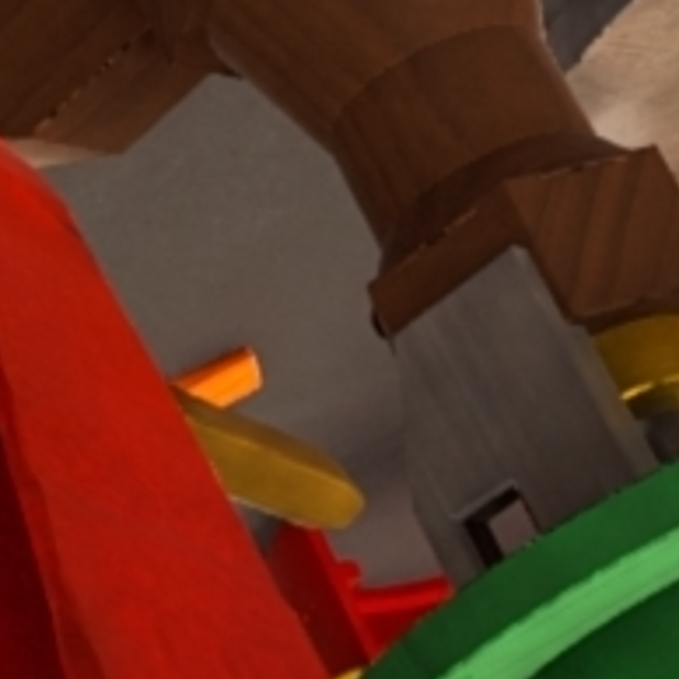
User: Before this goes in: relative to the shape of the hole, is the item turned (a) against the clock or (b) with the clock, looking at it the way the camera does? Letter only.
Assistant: a
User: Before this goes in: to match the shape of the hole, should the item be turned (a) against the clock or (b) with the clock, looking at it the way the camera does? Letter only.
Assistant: b
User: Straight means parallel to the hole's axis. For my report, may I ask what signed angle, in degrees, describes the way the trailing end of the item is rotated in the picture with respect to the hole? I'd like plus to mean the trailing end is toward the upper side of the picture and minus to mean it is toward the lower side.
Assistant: +11°
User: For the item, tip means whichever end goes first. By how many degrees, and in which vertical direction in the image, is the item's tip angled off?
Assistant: 11° down
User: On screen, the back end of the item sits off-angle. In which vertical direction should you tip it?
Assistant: Down
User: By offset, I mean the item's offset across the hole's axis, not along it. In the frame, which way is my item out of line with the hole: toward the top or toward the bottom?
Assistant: top
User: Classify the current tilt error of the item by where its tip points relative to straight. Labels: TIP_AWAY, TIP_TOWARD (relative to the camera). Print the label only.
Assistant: TIP_AWAY
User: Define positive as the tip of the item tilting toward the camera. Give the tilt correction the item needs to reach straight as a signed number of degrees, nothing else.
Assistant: 3
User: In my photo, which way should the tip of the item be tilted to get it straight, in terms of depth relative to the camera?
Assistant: Toward the camera
